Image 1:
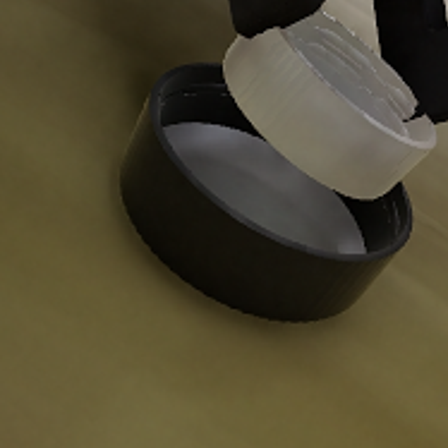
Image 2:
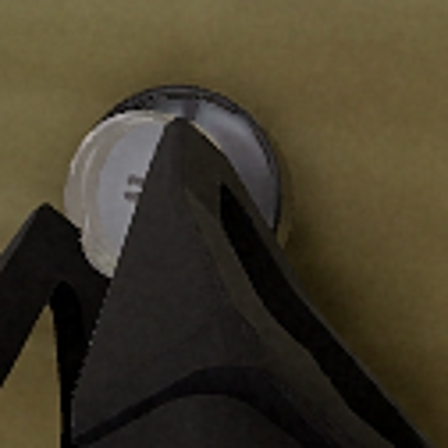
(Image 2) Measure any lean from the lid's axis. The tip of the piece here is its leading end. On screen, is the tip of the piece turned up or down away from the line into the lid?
up

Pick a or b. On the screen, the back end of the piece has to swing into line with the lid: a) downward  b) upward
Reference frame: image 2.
b

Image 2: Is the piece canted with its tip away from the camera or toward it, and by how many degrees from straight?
Tip toward the camera, 8.9°

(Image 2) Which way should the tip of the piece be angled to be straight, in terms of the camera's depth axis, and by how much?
Away from the camera, 8.9°

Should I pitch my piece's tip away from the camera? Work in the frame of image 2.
Yes.
